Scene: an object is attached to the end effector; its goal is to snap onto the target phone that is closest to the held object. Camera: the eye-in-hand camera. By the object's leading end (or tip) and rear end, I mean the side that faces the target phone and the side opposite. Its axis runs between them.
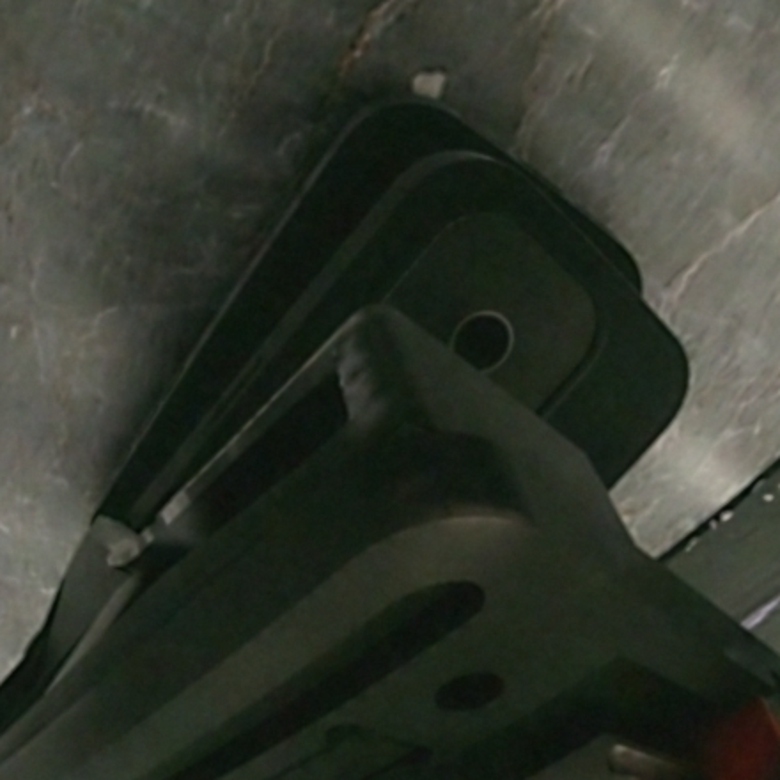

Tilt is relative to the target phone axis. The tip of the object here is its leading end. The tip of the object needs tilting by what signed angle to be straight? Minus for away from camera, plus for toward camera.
+7.9°
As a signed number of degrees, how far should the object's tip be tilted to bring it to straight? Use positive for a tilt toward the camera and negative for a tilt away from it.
+7.9°
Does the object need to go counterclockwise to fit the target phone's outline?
Yes
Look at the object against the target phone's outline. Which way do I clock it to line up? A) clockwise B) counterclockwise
B
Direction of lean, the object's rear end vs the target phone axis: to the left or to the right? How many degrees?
right, 10.9°
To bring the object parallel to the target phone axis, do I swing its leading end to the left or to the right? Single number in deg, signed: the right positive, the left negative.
10.9
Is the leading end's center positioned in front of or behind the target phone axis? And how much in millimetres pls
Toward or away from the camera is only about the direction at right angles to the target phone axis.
behind, 1 mm
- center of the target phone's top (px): (333, 443)
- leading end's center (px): (331, 534)
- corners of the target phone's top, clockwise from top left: (395, 85), (664, 291), (294, 646), (76, 552)
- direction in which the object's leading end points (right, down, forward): [-0.13, -0.45, 0.88]
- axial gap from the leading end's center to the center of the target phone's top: 29 mm
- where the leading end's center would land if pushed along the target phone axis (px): (331, 445)
